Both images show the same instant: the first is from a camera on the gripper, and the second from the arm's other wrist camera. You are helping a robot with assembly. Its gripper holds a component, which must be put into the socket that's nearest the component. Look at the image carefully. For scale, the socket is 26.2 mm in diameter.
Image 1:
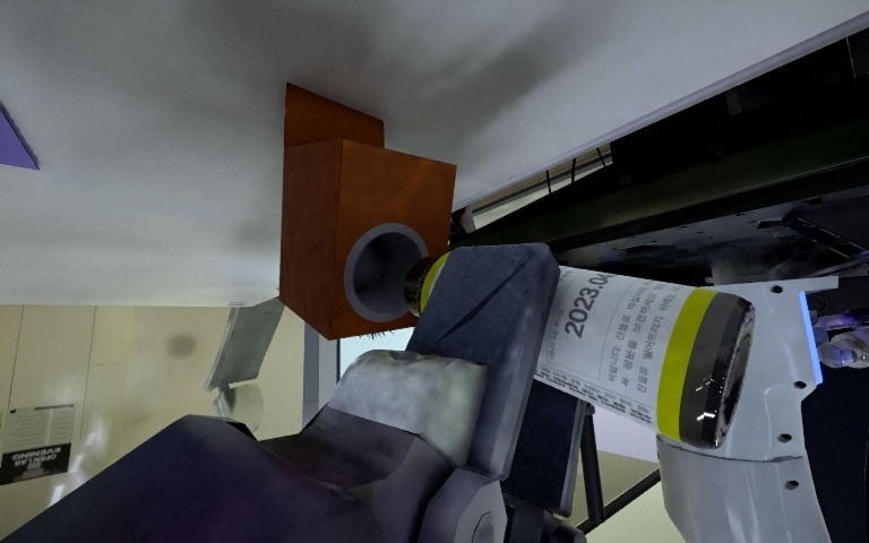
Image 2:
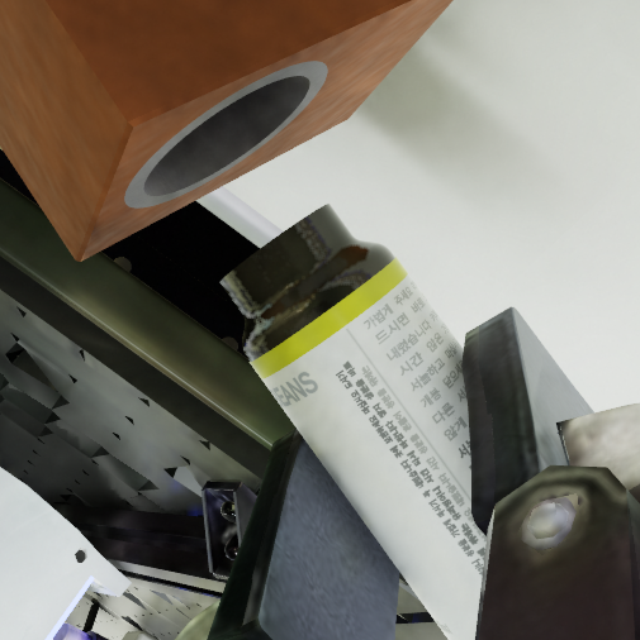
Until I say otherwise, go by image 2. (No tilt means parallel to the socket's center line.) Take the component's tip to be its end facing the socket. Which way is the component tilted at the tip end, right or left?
Left
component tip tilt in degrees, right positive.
-2
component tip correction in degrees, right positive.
2
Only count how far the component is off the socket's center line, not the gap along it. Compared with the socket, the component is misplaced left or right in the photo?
Left
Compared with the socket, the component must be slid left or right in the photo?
Right
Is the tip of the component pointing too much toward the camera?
Yes
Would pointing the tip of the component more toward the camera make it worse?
Yes
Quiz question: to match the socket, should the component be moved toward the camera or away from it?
Toward it
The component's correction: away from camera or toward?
Toward the camera.
